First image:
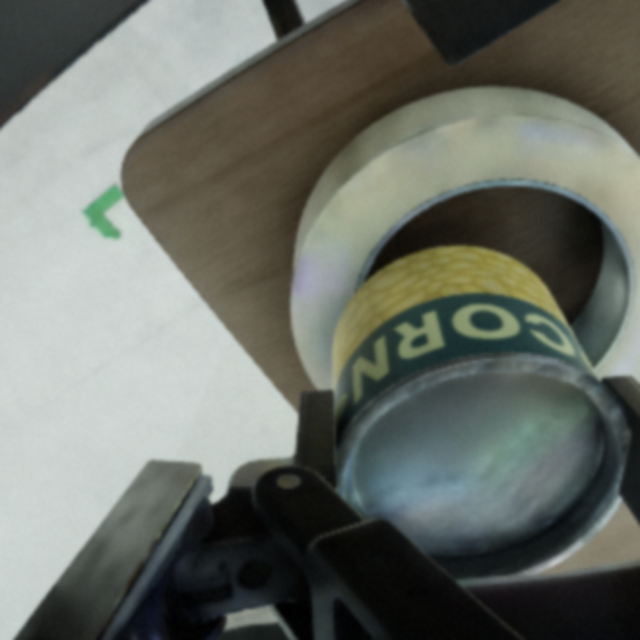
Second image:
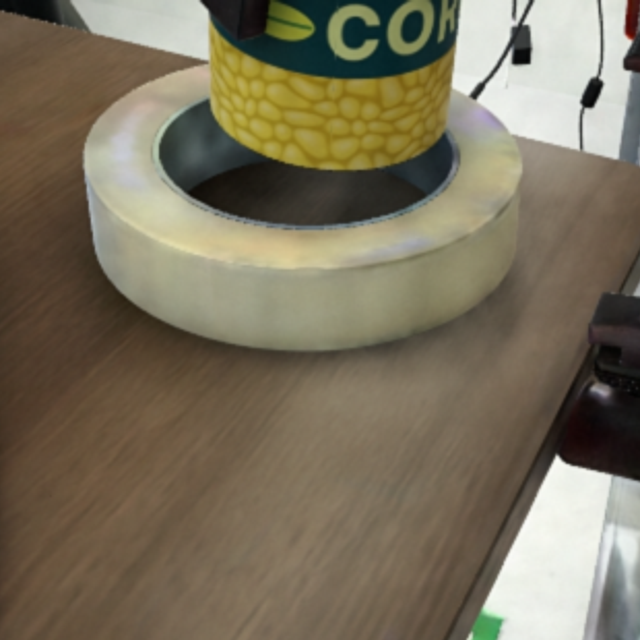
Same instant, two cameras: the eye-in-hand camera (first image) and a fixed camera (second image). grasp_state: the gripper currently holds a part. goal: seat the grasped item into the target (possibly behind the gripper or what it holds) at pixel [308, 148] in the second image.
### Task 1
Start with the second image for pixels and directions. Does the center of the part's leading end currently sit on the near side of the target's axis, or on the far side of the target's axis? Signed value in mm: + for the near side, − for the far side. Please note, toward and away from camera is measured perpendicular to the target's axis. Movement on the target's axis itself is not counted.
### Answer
-15.3

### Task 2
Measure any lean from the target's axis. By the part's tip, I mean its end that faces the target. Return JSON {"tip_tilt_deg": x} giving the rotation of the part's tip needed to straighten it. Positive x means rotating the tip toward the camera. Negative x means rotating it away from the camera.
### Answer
{"tip_tilt_deg": 4.2}

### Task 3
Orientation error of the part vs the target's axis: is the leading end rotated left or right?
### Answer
left

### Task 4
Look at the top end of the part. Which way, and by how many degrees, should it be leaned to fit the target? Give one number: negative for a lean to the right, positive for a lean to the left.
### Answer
+2.4°
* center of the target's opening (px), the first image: (498, 312)
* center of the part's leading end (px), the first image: (449, 351)
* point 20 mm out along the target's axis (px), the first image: (512, 356)
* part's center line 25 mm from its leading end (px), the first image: (463, 405)
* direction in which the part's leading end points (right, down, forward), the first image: [-0.03, -0.40, 0.92]
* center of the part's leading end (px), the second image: (330, 106)
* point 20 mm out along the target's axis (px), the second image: (307, 79)
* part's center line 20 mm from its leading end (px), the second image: (334, 39)
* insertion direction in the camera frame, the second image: [-0.11, 0.79, 0.61]
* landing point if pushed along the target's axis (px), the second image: (330, 121)
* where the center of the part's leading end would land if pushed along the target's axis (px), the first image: (447, 341)

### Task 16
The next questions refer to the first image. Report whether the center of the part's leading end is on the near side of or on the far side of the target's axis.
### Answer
far side

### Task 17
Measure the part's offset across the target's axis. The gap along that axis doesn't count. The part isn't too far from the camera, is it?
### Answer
Yes, it is.
